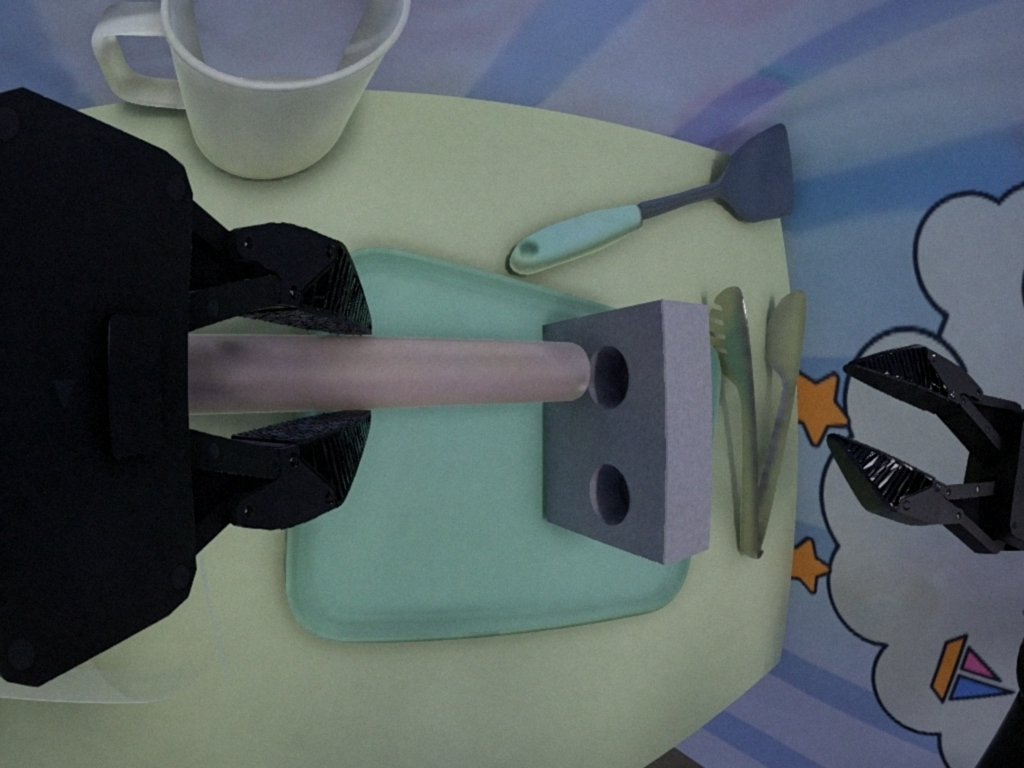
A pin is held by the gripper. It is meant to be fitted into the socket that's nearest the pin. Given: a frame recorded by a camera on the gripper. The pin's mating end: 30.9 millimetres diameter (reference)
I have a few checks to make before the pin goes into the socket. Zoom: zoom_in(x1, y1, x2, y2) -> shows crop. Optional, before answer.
zoom_in(340, 130, 710, 500)
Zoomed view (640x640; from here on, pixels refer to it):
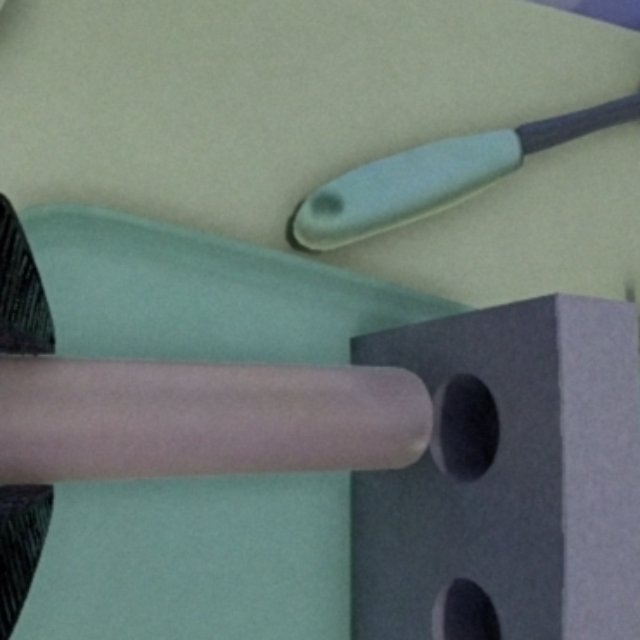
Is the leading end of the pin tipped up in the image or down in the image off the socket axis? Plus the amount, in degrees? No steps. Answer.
0°
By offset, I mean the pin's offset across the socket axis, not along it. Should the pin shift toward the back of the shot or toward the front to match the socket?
Toward the front
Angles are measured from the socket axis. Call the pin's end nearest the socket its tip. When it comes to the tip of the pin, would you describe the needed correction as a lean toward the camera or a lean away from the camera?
Toward
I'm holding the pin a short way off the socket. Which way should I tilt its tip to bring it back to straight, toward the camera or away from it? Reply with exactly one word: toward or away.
toward
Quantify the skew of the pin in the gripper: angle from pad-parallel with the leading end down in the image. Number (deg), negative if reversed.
0
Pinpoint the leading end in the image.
[403, 418]
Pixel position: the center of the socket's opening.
[461, 428]
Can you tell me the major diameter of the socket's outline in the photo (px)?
111
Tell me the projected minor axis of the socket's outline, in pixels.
72
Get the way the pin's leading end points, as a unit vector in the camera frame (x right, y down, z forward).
[0.84, -0.02, 0.54]
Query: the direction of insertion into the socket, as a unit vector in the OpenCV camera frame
[0.88, -0.02, 0.48]
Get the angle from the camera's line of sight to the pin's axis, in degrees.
50
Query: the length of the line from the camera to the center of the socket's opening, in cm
25.8 cm
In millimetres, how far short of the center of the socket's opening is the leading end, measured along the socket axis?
13.7 mm
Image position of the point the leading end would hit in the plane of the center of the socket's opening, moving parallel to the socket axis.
[438, 417]
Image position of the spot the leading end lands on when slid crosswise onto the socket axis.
[425, 429]
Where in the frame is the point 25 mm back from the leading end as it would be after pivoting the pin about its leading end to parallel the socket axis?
[331, 418]
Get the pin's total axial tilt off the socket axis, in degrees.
4
